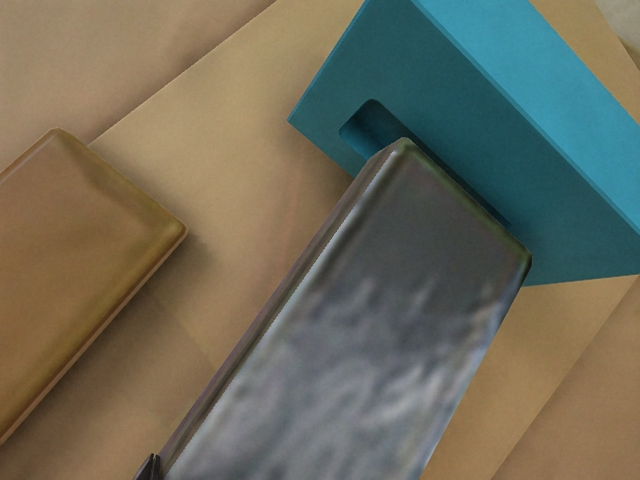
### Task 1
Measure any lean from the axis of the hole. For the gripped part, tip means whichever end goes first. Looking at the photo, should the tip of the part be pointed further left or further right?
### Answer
It should be pointed further left.

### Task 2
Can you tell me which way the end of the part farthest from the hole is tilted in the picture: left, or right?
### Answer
Left

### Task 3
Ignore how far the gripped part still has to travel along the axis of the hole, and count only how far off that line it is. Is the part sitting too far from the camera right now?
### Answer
No

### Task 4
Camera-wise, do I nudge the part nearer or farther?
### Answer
farther

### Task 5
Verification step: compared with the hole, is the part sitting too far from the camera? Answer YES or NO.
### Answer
NO

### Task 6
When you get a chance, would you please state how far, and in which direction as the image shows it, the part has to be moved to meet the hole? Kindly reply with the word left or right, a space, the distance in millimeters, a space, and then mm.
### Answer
left 12.4 mm

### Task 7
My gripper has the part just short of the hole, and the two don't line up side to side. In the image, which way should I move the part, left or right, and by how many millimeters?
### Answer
Left, 12.4 mm

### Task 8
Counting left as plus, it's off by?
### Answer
-12.4 mm

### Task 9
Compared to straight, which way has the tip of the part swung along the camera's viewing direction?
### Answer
Toward the camera

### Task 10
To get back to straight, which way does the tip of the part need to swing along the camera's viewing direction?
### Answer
Away from the camera
